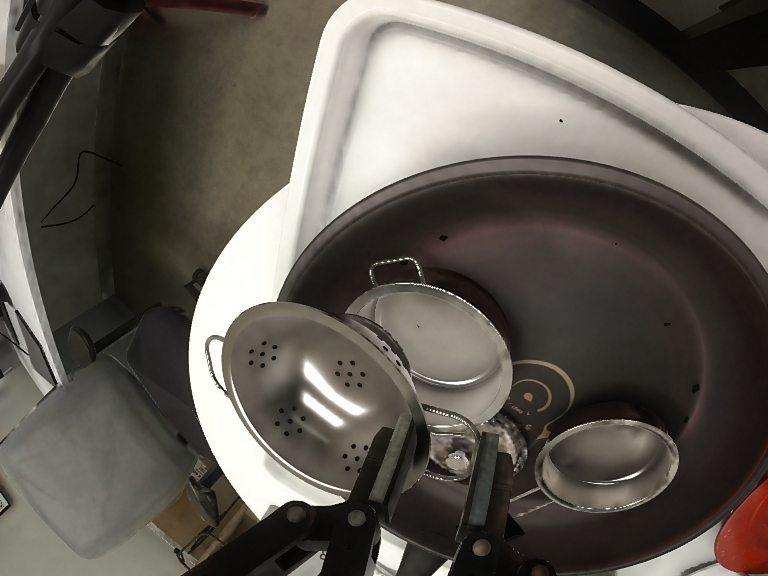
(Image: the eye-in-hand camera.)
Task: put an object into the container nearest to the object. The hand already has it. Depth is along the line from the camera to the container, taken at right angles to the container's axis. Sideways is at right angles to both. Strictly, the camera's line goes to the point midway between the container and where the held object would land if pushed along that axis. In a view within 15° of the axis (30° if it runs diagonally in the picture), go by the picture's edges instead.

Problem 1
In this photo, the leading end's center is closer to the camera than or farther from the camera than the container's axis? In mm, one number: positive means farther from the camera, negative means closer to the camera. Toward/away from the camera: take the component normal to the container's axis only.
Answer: -3.7
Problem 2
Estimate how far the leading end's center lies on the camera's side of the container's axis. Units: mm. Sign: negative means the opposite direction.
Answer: 3.7
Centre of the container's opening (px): (419, 366)
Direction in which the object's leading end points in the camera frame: [0.40, -0.35, 0.85]
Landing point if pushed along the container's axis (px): (380, 335)
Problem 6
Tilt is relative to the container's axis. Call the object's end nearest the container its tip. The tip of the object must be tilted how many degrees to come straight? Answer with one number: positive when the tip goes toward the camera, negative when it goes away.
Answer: +5°
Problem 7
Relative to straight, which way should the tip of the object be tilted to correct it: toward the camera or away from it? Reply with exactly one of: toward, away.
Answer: toward
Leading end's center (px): (356, 366)
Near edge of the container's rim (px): (461, 308)
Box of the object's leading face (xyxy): [307, 313, 411, 413]
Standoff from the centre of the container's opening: 28.6 mm
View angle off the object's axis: 43 degrees
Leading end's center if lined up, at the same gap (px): (400, 401)
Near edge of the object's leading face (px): (380, 325)
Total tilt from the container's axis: 6 degrees
